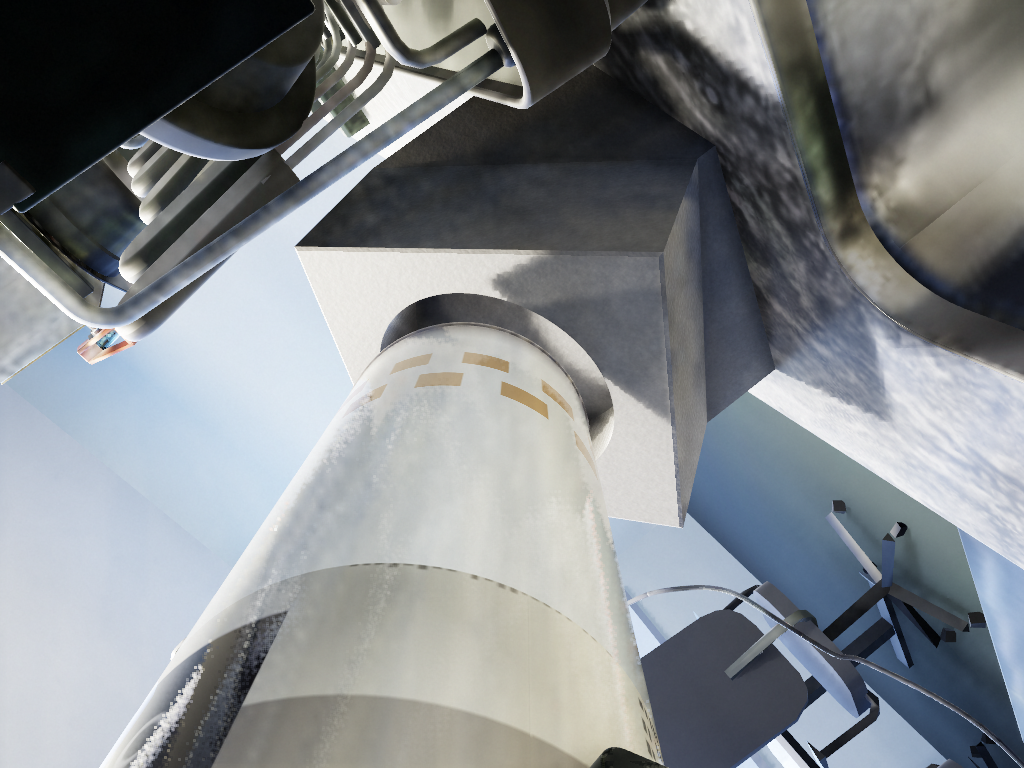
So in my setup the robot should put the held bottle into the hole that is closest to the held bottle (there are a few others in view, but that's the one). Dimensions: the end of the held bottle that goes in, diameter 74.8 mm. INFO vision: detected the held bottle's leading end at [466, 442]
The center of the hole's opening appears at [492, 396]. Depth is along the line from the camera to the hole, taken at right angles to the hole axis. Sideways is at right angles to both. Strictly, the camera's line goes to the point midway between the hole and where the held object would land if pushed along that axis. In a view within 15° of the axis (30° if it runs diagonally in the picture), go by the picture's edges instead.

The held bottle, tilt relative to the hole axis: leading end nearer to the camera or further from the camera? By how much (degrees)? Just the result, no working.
further, 30 degrees

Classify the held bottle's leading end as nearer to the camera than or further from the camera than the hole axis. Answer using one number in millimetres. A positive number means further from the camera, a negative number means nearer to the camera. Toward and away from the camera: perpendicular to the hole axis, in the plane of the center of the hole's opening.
0

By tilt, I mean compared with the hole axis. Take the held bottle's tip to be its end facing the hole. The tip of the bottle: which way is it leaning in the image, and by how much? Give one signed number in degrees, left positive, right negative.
7°

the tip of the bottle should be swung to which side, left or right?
right

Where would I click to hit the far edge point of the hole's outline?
[458, 460]

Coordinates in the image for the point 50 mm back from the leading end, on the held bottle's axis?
[451, 523]

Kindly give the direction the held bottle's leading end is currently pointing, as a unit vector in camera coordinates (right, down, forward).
[0.01, -0.31, 0.95]

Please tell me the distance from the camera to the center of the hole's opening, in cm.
24.2 cm

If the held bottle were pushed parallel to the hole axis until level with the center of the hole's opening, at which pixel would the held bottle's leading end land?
[491, 394]
